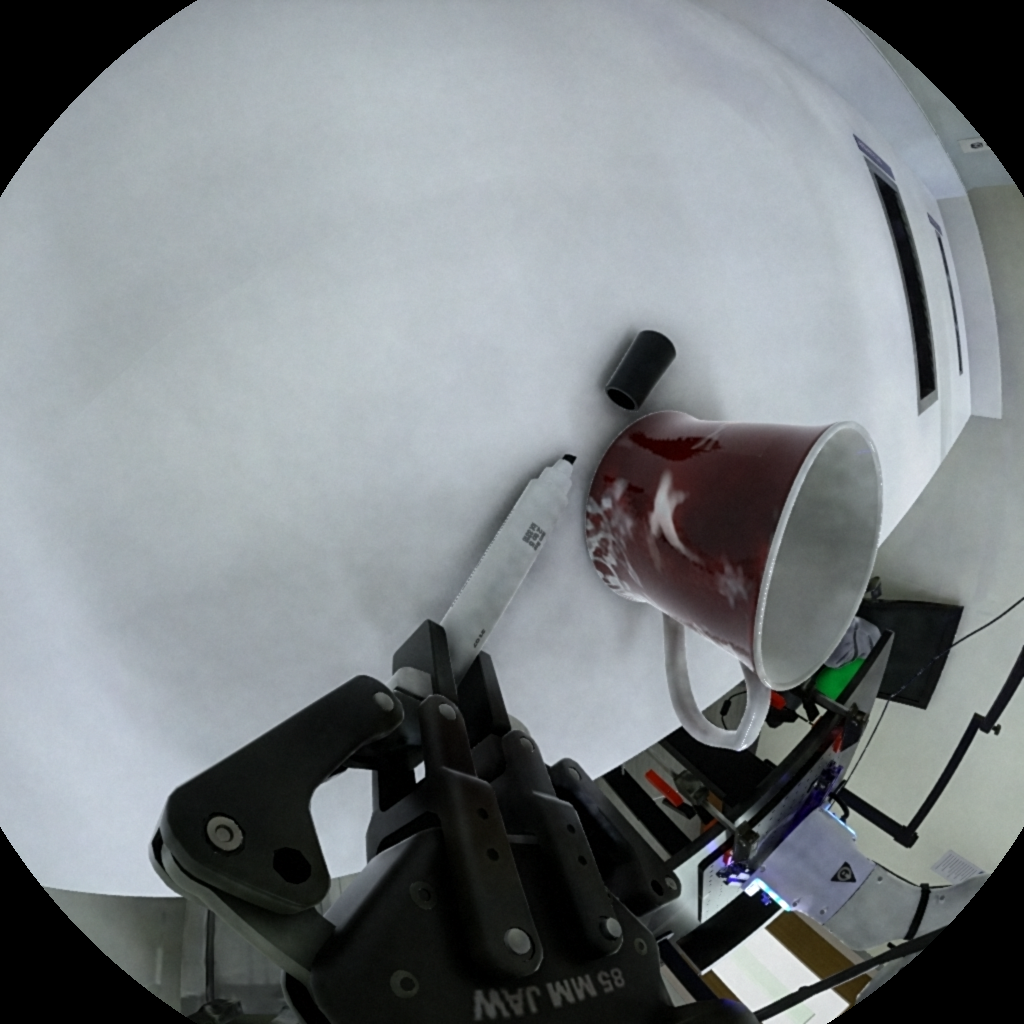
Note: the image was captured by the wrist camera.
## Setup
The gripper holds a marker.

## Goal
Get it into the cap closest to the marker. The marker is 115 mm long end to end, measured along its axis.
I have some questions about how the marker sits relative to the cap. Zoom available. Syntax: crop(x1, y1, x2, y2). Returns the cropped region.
crop(490, 370, 660, 540)
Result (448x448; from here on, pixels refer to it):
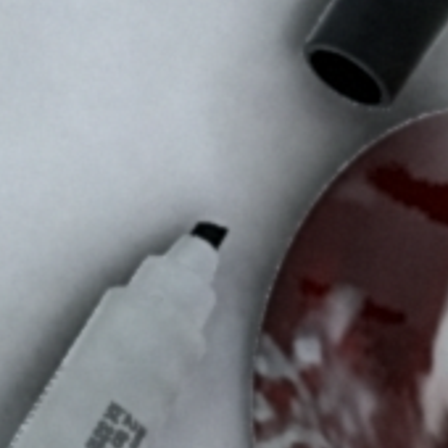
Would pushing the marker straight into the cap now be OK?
No. Tilt the marker's back end 4° left and 15° farther from the camera, pivoting on its leading end. Shift the marker 3.5 mm right and 4.4 mm closer to the camera. Then guide it straight in.
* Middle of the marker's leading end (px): (218, 223)
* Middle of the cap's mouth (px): (346, 76)
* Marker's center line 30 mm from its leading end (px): (122, 383)
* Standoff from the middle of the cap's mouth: 30.1 mm
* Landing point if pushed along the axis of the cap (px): (321, 73)
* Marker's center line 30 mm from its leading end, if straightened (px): (105, 385)
